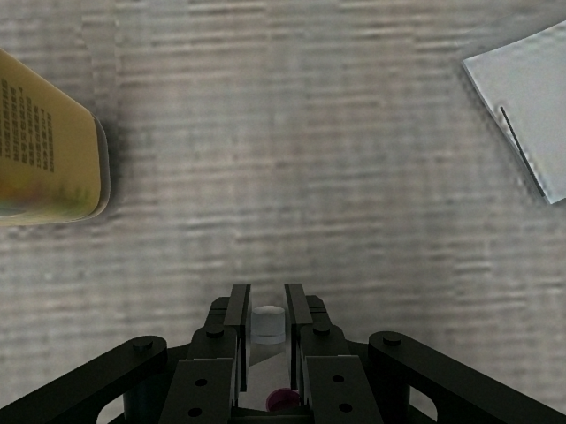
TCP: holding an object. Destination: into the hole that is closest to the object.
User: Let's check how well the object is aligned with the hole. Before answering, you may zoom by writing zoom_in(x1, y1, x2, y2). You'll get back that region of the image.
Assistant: zoom_in(170, 254, 340, 424)
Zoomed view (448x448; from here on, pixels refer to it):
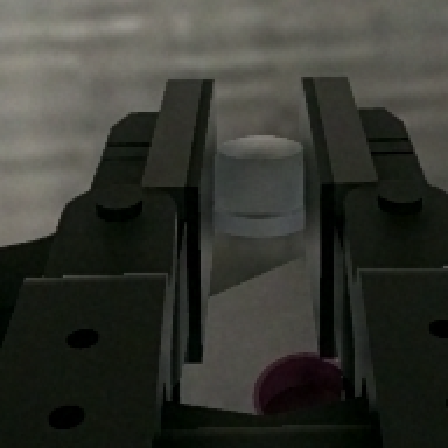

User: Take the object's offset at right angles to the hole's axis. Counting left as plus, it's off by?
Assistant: 7 mm

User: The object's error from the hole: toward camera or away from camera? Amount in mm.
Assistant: Toward camera, 2 mm.

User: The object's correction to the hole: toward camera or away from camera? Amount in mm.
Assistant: Away from camera, 2 mm.

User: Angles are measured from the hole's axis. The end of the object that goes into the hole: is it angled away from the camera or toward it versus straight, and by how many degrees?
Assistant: Toward the camera, 23°

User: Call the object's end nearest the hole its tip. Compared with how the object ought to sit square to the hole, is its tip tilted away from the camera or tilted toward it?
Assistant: Toward it

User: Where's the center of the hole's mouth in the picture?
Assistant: [306, 395]

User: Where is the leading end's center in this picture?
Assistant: [260, 220]

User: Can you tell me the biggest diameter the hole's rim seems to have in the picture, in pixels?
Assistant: 95 px

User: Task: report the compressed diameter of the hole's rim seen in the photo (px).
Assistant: 79 px

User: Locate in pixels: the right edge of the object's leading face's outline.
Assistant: [310, 220]

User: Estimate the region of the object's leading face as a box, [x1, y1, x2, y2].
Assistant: [210, 204, 309, 237]

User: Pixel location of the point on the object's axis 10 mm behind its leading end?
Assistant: [260, 151]

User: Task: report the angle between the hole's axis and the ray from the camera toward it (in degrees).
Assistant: 39°

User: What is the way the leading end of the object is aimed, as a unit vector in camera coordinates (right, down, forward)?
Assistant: [0.00, 1.00, 0.04]

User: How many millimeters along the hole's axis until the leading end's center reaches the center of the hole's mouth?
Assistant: 39 mm

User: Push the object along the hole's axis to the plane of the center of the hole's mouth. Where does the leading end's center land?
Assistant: [264, 408]

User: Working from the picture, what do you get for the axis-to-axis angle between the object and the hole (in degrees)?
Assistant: 23°
